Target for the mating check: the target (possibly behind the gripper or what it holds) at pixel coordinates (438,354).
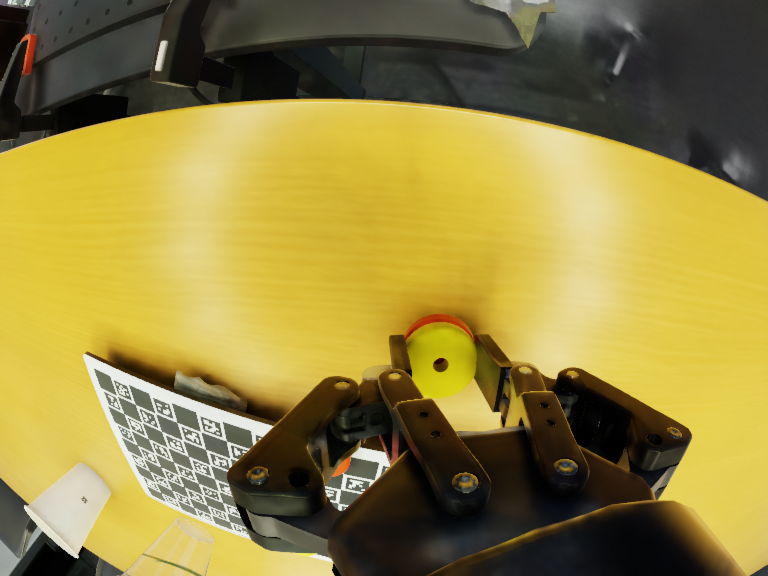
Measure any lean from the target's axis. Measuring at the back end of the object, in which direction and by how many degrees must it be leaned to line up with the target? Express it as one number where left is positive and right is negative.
+8°
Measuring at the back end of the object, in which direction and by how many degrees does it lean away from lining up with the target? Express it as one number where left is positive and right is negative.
-8°
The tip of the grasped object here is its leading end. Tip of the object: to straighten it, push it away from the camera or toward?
Toward
